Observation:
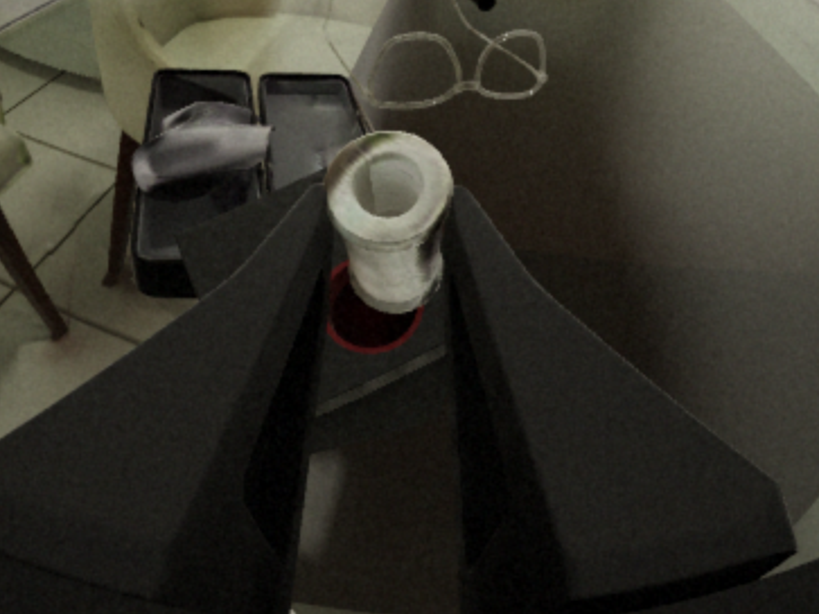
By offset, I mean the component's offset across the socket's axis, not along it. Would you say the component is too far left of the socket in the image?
No
